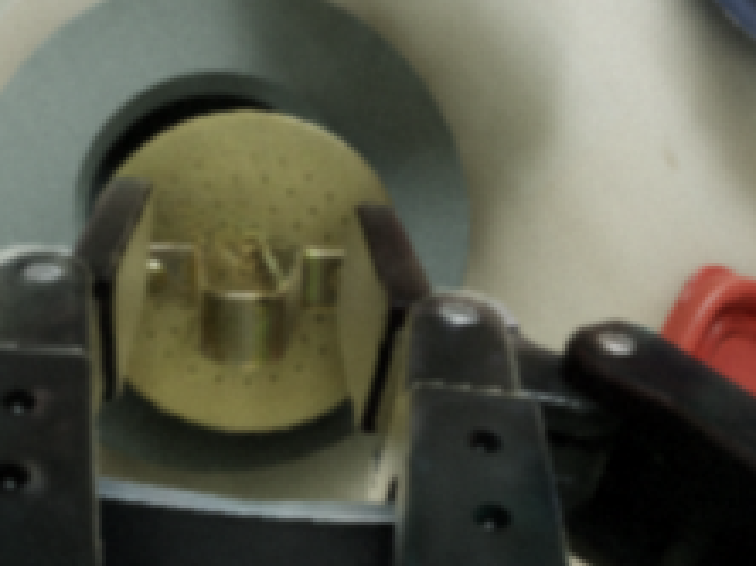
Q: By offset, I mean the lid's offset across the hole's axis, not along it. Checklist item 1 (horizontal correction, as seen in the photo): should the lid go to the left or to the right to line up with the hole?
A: Left
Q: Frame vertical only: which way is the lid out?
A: Toward the bottom
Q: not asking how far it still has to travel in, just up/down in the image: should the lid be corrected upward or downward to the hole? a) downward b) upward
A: b
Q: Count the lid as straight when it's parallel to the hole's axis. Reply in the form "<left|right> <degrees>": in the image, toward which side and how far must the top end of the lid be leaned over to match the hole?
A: right 2
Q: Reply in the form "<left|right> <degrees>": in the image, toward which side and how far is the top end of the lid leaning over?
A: left 2
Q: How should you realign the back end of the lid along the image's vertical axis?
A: Tilt it up
